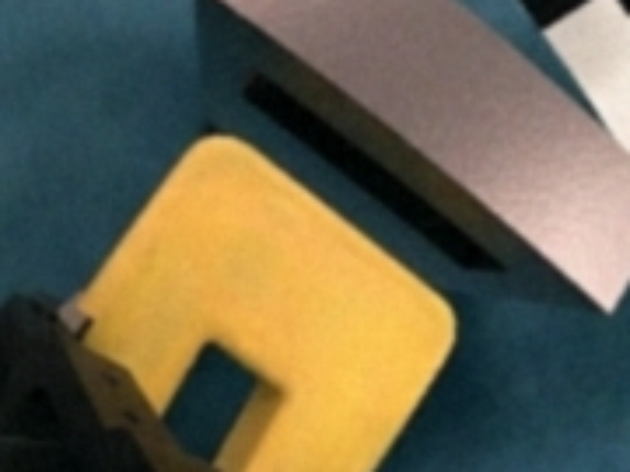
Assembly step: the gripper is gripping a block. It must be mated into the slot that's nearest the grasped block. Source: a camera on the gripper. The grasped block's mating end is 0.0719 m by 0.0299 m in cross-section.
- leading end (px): (330, 227)
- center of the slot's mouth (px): (369, 177)
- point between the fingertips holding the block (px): (191, 422)
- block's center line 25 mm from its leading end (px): (267, 316)
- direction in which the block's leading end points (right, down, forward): [0.58, -0.80, 0.16]
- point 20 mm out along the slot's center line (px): (318, 245)
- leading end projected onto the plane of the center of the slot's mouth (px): (368, 176)
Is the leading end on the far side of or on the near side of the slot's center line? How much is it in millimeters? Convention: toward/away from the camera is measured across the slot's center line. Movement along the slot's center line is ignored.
Unclear from this view: probably between 5.0 mm to the near side and 10.0 mm to the far side. I'd look again from closer, or from another side.
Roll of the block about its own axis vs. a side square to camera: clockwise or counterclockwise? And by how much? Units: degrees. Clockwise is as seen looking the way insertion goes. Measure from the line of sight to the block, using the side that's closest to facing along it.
11° clockwise
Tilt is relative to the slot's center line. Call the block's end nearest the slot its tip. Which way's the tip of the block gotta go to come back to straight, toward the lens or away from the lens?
Toward
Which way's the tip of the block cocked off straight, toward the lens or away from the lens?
Away
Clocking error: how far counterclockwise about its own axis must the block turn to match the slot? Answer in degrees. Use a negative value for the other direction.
+4
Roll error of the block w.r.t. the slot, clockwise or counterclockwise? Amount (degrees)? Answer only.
4° clockwise
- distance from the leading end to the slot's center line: 0.3 mm
